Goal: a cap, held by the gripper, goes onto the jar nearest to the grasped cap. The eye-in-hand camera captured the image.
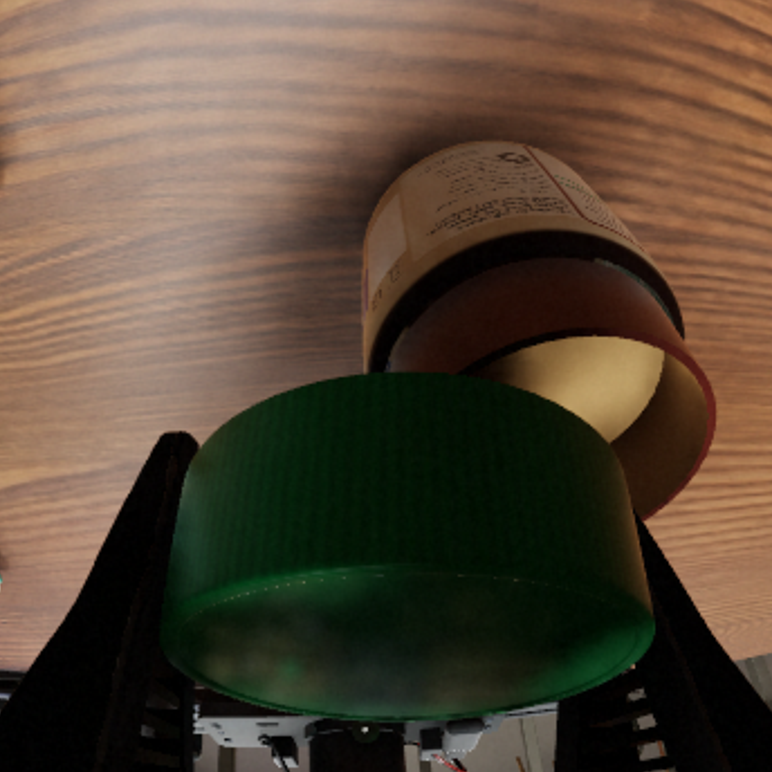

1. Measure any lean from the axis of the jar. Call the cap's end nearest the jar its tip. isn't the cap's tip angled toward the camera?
yes
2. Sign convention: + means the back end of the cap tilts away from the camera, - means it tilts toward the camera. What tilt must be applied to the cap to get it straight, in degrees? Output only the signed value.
-5
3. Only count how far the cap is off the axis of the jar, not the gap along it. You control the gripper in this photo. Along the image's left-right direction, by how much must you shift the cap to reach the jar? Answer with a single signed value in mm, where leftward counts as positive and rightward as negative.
-27.4 mm
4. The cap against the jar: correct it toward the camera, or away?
away
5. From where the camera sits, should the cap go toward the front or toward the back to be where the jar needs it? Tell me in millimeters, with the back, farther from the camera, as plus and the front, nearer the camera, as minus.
+8.3 mm
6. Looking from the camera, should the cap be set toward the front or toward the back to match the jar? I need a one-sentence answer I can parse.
It should be set toward the back.
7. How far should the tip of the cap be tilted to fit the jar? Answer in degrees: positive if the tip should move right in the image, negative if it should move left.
-5°
